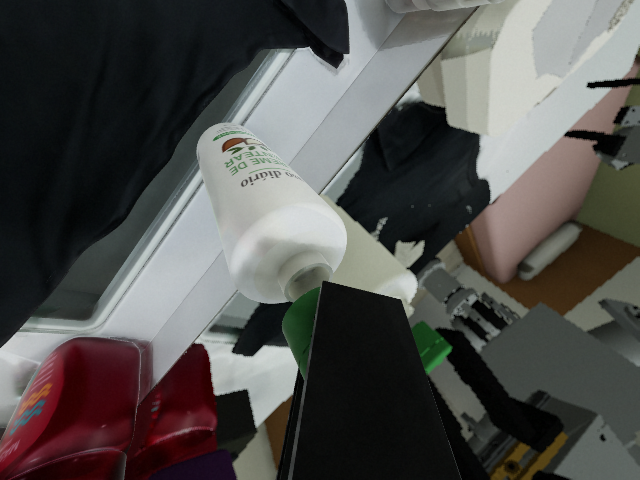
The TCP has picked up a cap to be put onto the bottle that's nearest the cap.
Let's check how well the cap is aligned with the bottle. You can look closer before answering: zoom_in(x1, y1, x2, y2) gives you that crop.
zoom_in(220, 240, 360, 380)
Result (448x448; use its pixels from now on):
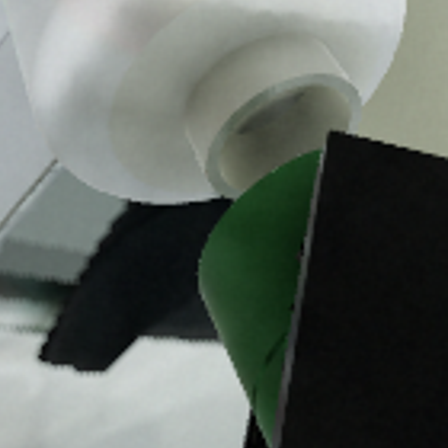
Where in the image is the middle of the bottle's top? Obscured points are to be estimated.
[288, 141]
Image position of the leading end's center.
[307, 233]
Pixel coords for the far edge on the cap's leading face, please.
[339, 284]
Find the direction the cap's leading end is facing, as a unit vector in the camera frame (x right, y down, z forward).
[-0.47, -0.50, 0.73]
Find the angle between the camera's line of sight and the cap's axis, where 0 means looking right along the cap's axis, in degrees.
56.7 deg
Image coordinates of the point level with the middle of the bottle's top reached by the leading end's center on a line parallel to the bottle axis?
[265, 157]
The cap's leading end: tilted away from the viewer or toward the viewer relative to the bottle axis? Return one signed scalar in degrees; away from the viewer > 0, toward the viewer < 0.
4.2
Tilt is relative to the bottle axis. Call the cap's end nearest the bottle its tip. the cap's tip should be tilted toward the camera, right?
yes
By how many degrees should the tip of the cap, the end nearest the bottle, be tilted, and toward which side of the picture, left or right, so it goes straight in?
2.6° to the right
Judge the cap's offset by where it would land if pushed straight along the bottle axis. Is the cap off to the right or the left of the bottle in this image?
The left
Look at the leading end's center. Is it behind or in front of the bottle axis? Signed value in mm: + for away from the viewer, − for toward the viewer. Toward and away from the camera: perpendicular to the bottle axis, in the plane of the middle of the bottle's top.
0.6
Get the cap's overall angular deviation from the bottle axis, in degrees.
4.9 deg
